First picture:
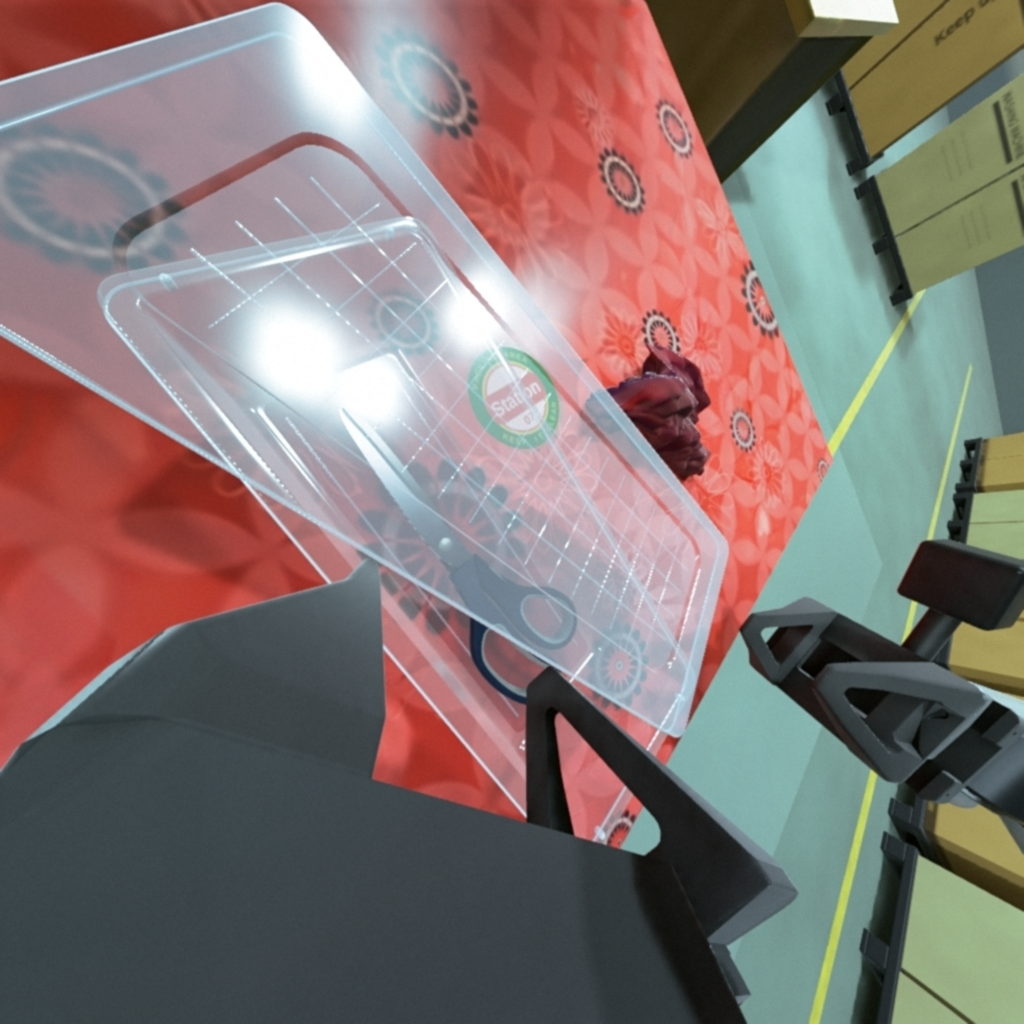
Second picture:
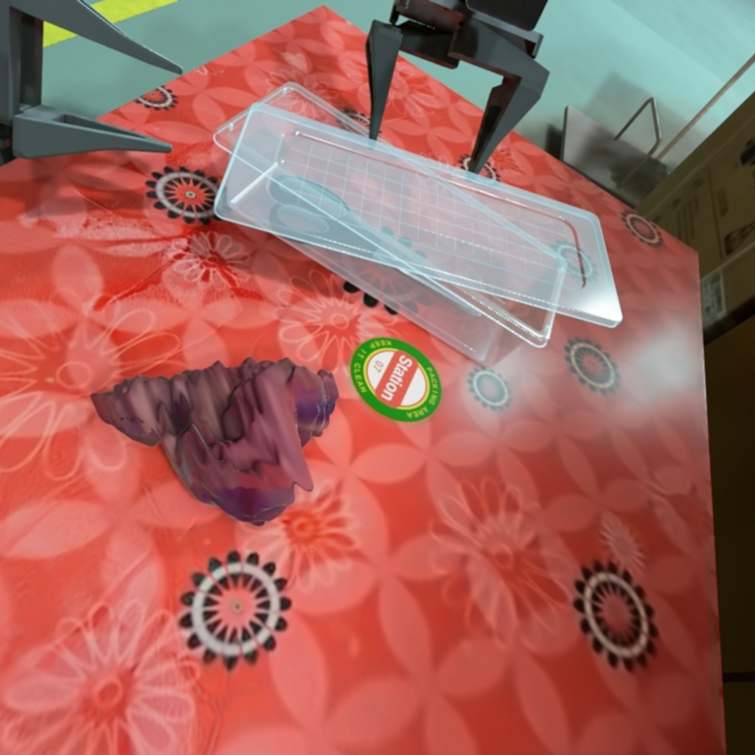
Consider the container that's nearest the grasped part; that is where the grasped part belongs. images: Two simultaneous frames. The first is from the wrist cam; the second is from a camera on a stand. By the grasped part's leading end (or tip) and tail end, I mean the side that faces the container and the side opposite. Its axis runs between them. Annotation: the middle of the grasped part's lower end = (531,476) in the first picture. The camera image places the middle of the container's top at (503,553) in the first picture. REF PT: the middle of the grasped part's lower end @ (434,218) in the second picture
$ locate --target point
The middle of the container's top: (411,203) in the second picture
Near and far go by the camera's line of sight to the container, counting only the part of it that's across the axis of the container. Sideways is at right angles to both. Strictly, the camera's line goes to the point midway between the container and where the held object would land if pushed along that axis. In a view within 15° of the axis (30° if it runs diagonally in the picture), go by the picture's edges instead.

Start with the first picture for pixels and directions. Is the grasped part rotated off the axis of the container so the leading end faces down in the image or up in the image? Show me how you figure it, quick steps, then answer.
Leading end at (531,476)
10 mm back along its center line: (546,471)
If it were straight, that would be at (544,471)
The difference has a component of 0.8 px down in the image
At about 2.6 px/mm, that's 0.8 / 2.6 = 0.3 mm
Its tail end leans asin(0.3 / 10) = 2° that way, so its leading end points up in the image
Answer: up

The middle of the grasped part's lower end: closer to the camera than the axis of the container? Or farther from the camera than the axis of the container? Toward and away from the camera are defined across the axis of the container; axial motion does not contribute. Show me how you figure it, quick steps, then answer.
The first picture: leading end at (531,476), container at (503,553)
The second picture: leading end at (434,218), container at (411,203)
Let g be the gap along the axis, d the offset away from the first picture's camera, and s the offset downward in the first picture
s ≈ -29.9 mm
In the first picture it looks 10.0 mm out along the axis: 0.43 g + 0.87 d + 0.22 s = 10.0
In the second picture it looks -0.9 mm out along the axis: 0.84 g - 0.47 d + 0.27 s = -0.9
Solving: g = 15.0 mm, d = 11.6 mm
Answer: farther

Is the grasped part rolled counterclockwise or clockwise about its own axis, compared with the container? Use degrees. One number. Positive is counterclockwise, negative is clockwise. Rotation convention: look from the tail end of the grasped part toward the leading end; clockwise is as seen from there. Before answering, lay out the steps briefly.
Across its leading end, its midline runs from (108,87) to (698,629)
Matched to the container, that would run from (293,68) to (667,710)
So it's rolled about 20° counterclockwise
Answer: 20

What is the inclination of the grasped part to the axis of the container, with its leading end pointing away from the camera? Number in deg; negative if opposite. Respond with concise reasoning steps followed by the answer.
Leading end at (531,476)
10 mm back along its center line: (546,471)
If it were straight, that would be at (544,471)
The difference has a component of 1.8 px farther from the camera
At about 2.15 px/mm, that's 1.8 / 2.15 = 0.8 mm
Its tail end leans asin(0.8 / 10) = 5° that way, so its leading end points closer to the camera
Answer: -5
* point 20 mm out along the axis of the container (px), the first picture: (526,554)
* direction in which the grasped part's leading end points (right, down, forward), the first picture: [-0.53, 0.08, 0.84]
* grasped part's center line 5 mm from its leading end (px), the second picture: (437,213)
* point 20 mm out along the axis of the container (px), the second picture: (422,182)
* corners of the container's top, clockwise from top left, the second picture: (210,130), (290,78), (569,260), (548,345)
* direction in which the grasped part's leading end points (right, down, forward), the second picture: [-0.29, 0.49, 0.82]
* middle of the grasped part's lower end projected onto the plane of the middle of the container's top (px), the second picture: (425,233)
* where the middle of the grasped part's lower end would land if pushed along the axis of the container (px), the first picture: (514,482)

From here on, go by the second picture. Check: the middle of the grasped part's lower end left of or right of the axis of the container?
right

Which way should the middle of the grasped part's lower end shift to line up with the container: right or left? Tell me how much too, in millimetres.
left, 20.9 mm

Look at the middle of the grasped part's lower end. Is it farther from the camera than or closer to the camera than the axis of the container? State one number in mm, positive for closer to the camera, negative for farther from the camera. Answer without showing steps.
24.3

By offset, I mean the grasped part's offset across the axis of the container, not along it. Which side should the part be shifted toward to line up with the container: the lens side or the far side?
the far side
